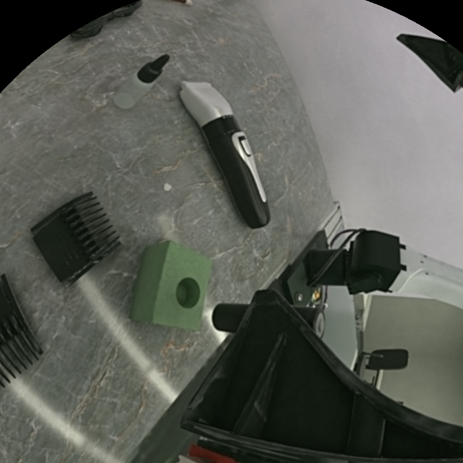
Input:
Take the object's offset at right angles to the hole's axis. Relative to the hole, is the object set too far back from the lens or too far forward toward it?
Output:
Too far back from the lens, 10.4 mm.
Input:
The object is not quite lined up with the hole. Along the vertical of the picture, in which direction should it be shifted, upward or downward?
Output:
Upward
